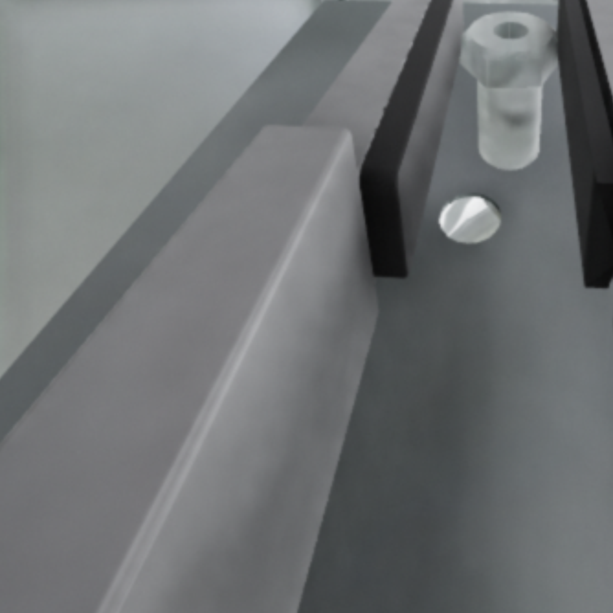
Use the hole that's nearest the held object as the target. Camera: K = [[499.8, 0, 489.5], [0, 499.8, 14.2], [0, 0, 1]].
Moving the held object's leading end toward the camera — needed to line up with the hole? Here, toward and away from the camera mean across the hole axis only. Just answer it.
yes
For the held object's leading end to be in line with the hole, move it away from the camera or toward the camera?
toward
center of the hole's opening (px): x=470, y=217
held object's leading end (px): x=508, y=150
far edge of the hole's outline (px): x=471, y=193
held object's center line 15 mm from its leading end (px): x=509, y=82
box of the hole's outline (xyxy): [439, 193, 501, 243]
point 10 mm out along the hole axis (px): x=468, y=176
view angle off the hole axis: 41°
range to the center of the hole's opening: 10.0 cm
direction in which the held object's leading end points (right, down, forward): [0.00, 0.89, 0.45]
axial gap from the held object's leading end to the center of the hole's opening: 11.4 mm
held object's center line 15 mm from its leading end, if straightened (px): x=509, y=82
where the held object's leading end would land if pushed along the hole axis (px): x=508, y=196
